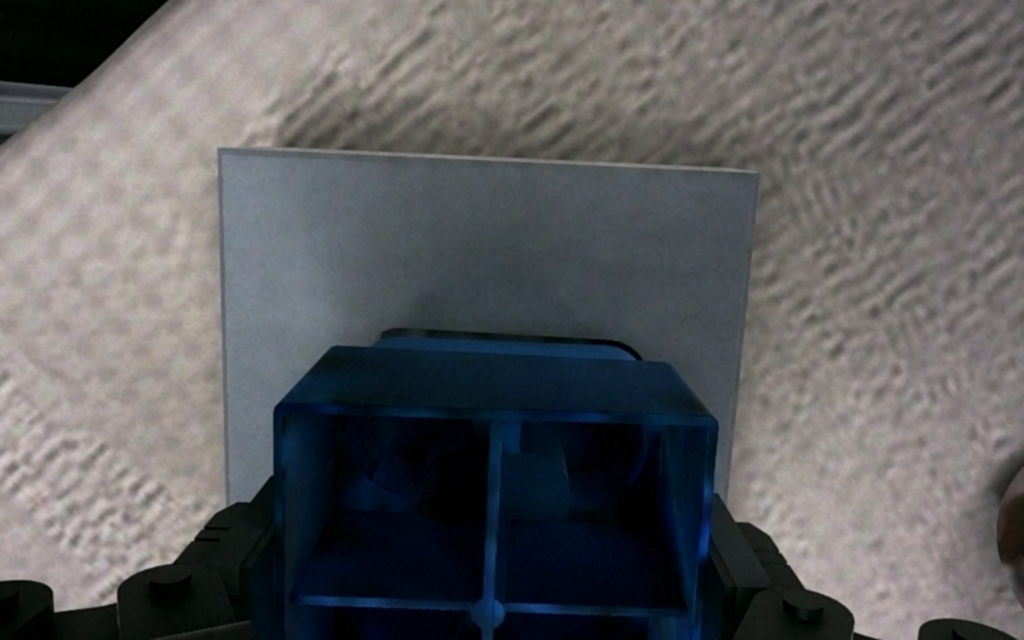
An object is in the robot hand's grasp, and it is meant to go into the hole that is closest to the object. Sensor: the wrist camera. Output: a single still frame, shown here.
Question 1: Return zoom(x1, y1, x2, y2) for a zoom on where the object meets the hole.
zoom(300, 70, 870, 640)
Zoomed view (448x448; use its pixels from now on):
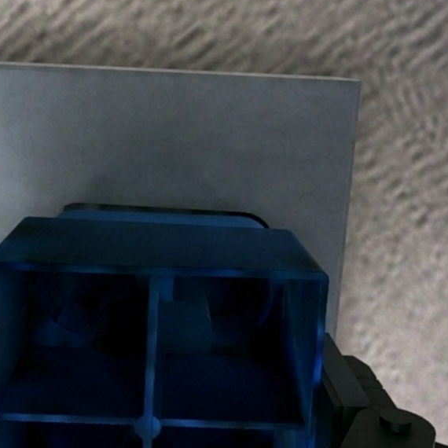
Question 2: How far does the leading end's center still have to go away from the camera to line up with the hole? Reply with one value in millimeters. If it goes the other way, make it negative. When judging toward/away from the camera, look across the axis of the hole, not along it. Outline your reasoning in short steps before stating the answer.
Leading end at (154, 324), hole at (156, 317)
Gap along the axis ≈ 3.9 mm
Pushed straight in, it lands at (155, 319)
Its miss has a component of 1.3 px away from the camera
Scale that way ≈ 3.46 px/mm
Offset = 1.3 / 3.46 = 0.4 mm
=> -0.4
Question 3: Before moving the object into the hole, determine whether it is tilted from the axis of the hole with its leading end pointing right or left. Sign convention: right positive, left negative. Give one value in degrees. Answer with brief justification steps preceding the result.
Leading end at (154, 324)
50 mm back along its center line: (148, 414)
If it were straight, that would be at (132, 422)
The difference has a component of 13.8 px right
At about 5.13 px/mm, that's 13.8 / 5.13 = 2.7 mm
Its back end leans asin(2.7 / 50) = 3° that way, so its leading end points left
=> -3
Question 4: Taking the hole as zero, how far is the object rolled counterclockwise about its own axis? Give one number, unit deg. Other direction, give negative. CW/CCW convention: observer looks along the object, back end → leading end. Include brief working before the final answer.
Across its leading end, its midline runs from (43, 320) to (266, 329)
Matched to the hole, that would run from (43, 319) to (266, 329)
So it's rolled about 0°
=> 0
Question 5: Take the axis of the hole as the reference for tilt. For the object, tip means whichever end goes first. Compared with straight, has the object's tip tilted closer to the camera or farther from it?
Farther from the camera.
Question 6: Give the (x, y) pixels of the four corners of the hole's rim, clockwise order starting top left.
(47, 200), (276, 213), (259, 429), (45, 413)
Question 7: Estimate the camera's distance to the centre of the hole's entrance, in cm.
19.0 cm
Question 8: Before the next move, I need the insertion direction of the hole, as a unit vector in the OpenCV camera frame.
[0.07, -0.20, 0.98]
